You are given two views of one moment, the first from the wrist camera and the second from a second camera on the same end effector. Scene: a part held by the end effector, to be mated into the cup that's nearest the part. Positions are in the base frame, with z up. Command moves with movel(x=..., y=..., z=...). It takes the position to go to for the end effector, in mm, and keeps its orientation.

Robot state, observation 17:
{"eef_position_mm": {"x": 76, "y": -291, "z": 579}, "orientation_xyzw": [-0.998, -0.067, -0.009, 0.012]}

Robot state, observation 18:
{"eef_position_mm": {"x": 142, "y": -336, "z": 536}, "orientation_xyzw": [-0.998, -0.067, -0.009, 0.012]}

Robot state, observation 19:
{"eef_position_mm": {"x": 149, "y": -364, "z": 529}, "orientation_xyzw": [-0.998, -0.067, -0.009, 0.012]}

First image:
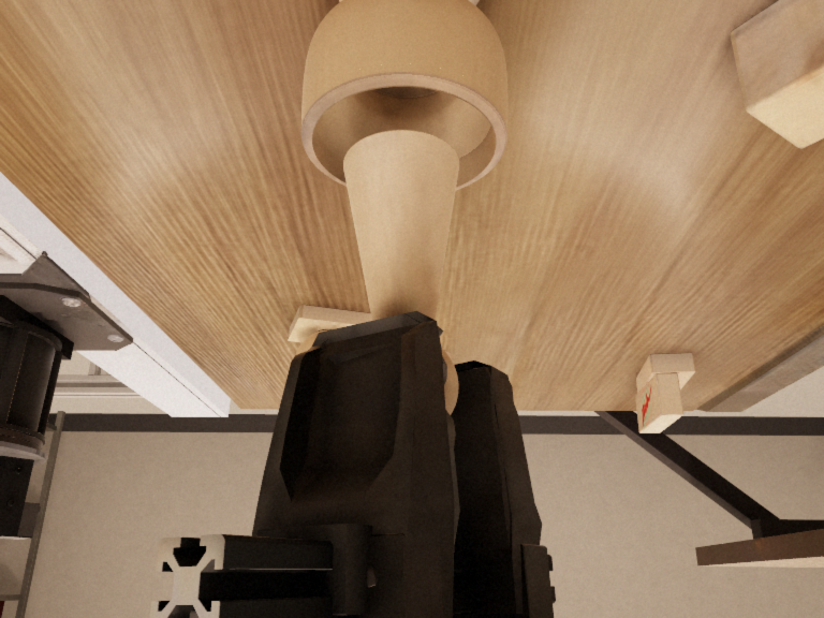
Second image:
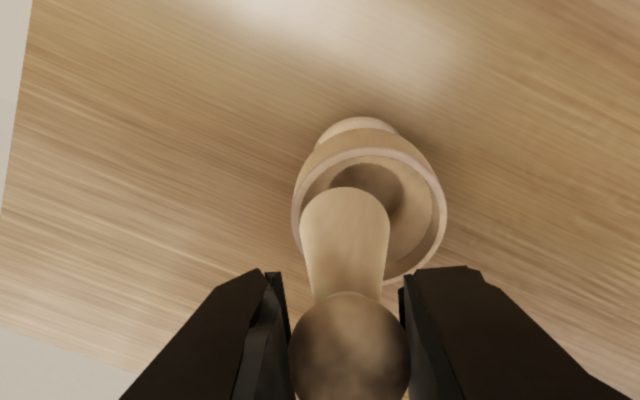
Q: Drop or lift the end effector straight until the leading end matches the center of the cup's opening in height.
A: movel(x=149, y=-364, z=518)
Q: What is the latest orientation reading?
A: [-0.998, -0.067, -0.009, 0.012]
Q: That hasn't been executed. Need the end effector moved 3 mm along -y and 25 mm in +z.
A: movel(x=149, y=-367, z=554)
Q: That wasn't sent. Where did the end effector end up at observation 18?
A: {"x": 142, "y": -336, "z": 536}
